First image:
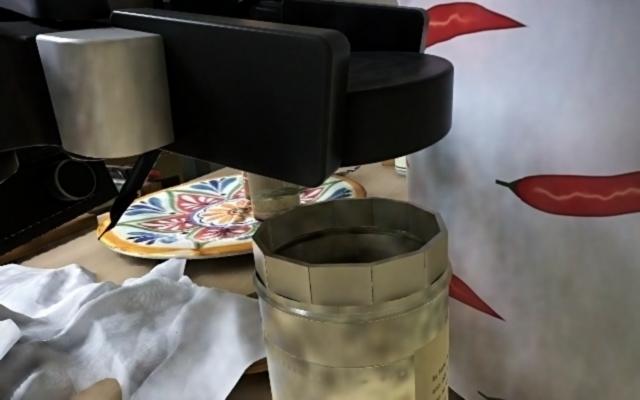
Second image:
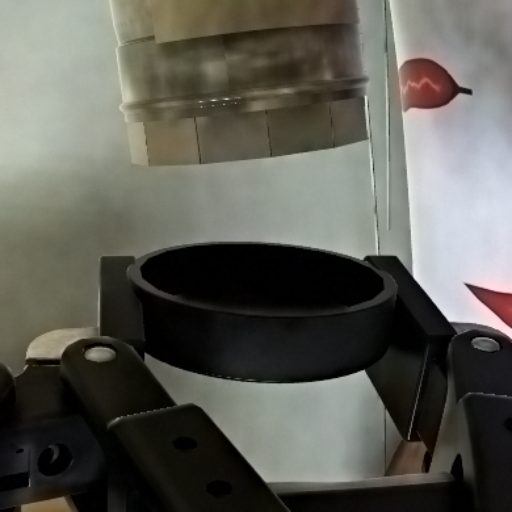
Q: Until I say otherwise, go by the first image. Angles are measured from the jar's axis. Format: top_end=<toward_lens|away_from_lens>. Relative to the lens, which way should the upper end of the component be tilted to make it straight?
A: top_end=away_from_lens
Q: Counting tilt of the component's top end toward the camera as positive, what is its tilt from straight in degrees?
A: 9°
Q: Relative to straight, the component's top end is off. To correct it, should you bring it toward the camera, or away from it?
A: away
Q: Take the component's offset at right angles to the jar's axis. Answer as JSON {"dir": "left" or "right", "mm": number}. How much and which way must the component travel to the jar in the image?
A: {"dir": "right", "mm": 2}
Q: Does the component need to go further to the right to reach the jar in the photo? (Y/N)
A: Y
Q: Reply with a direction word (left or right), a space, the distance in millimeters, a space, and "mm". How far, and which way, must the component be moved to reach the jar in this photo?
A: right 2 mm
